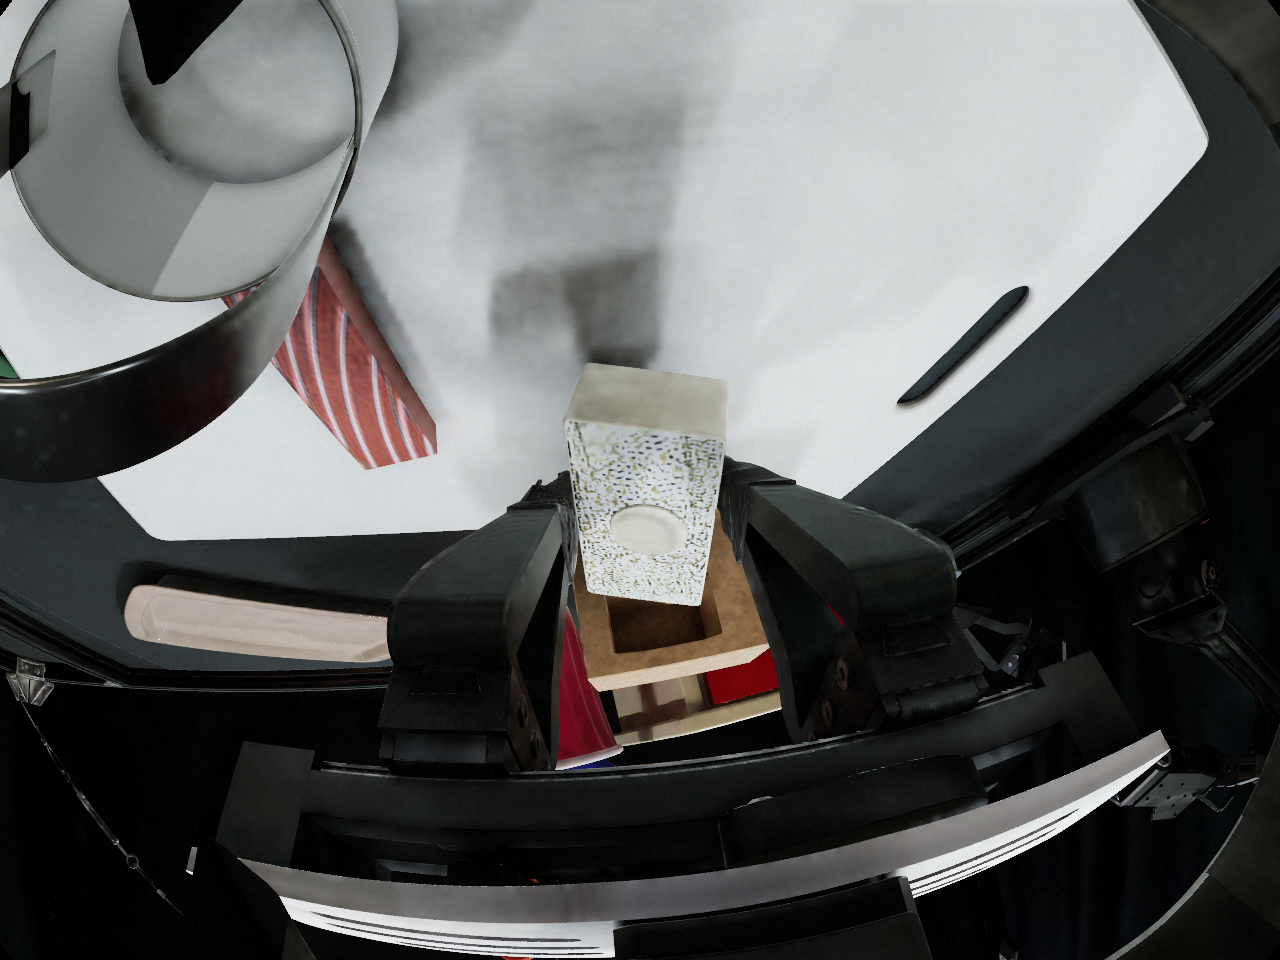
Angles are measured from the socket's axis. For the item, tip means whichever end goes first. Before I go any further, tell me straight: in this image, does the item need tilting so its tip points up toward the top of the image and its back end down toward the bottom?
Yes

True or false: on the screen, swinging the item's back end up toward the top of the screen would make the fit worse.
True

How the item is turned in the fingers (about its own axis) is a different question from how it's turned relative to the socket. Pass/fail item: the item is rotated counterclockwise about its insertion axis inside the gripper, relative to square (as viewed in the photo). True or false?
False

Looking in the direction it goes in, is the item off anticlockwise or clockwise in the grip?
clockwise

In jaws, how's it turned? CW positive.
+13.6°

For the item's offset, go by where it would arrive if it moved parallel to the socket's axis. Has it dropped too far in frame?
No

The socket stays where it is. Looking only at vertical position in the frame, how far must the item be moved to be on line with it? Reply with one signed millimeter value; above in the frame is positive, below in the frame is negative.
-11.2 mm

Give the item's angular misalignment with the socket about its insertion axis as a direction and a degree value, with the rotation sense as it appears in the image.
clockwise 19.0 deg

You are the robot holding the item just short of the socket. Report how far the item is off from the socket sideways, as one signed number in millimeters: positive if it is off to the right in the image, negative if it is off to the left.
-5.0 mm

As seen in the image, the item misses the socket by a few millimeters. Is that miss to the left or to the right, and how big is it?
To the left, 5.0 mm

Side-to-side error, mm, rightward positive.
-5.0 mm
